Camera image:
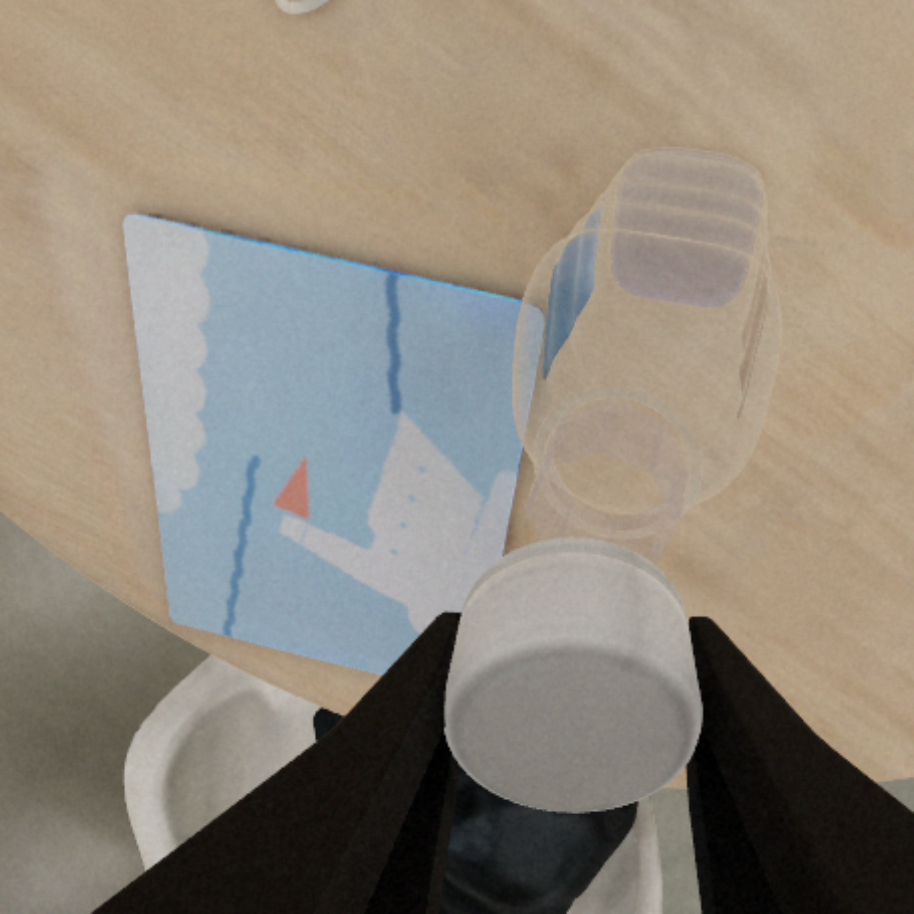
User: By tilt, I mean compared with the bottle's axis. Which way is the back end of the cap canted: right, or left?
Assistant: It's canted right.
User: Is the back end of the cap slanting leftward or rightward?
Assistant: It slants rightward.
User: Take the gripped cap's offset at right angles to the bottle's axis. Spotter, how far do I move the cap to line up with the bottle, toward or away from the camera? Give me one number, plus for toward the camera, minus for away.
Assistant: +2.0 mm
